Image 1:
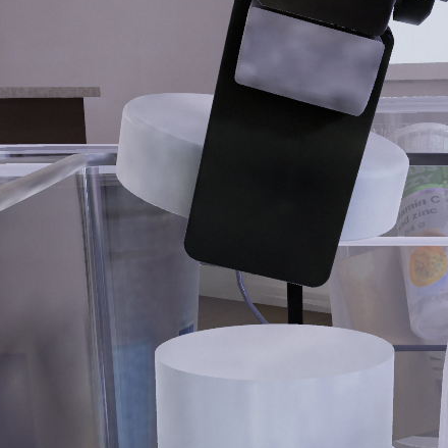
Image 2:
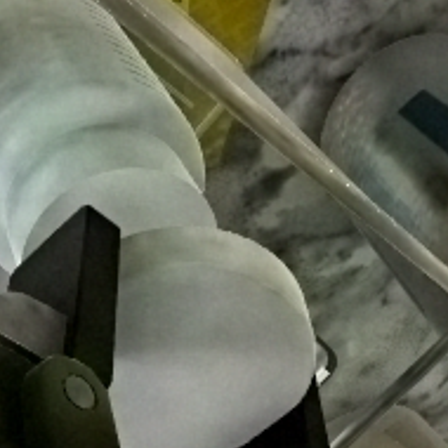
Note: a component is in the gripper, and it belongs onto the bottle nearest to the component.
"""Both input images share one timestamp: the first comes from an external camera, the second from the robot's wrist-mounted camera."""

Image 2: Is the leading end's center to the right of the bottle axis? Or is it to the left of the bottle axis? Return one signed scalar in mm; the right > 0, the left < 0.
2.7
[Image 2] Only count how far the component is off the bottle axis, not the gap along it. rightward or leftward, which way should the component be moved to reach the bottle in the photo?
leftward
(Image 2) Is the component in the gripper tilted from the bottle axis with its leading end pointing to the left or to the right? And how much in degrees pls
14° right
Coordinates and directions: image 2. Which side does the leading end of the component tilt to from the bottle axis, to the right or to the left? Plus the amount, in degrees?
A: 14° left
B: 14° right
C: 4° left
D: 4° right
B
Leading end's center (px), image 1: (258, 193)
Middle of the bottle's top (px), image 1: (275, 347)
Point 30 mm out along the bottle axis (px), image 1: (270, 168)
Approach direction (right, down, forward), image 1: [0.01, 0.97, 0.26]
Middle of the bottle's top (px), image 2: (123, 259)
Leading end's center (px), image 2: (178, 332)
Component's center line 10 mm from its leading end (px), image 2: (183, 370)
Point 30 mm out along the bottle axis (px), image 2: (172, 352)
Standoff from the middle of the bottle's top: 25.9 mm
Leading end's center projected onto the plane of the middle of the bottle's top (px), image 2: (136, 254)
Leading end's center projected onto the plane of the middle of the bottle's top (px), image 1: (262, 346)
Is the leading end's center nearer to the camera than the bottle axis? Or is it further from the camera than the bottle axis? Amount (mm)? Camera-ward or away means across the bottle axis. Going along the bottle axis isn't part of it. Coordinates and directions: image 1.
1.5 mm further
